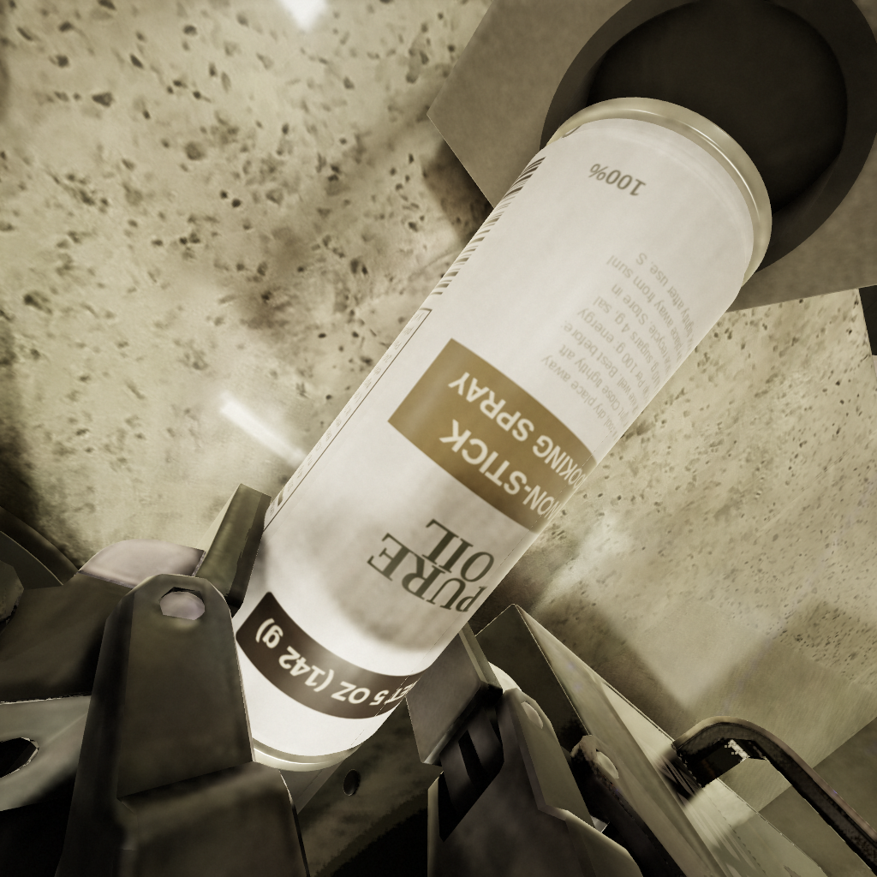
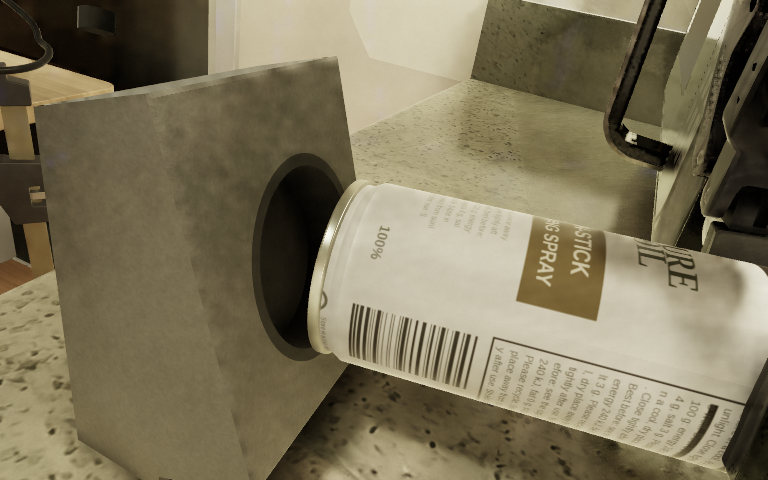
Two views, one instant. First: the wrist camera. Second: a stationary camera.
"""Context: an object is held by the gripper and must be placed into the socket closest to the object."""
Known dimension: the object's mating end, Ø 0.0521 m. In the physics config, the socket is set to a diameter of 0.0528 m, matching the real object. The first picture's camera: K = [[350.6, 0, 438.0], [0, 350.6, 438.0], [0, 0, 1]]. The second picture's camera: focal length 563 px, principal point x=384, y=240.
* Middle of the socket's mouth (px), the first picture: x=664, y=181
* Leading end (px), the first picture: x=635, y=222
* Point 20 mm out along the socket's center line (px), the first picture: x=622, y=245
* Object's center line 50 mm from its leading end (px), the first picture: x=494, y=400
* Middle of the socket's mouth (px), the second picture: x=311, y=256
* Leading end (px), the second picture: x=342, y=265
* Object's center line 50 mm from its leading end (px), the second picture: x=513, y=309
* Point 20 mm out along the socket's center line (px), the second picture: x=375, y=257
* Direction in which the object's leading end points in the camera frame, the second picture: [-0.95, -0.23, 0.20]
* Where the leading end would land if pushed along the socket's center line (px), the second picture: x=316, y=264
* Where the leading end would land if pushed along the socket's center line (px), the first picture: x=652, y=197
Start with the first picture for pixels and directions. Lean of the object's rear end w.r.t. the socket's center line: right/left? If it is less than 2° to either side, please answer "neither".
Left
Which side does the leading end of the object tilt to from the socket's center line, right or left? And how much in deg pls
Right, 5.2°
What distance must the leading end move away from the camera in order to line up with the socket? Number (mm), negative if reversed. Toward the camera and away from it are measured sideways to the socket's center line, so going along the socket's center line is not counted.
-3.9
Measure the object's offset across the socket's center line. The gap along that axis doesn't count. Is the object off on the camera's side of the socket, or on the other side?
the other side
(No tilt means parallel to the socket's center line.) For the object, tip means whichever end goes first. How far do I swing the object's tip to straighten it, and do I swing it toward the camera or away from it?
15.3°, away from the camera
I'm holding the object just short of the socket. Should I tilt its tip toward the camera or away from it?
Away from the camera.
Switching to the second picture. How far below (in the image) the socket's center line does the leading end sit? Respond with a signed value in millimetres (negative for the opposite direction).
2.3
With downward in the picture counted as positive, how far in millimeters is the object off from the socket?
+2.3 mm
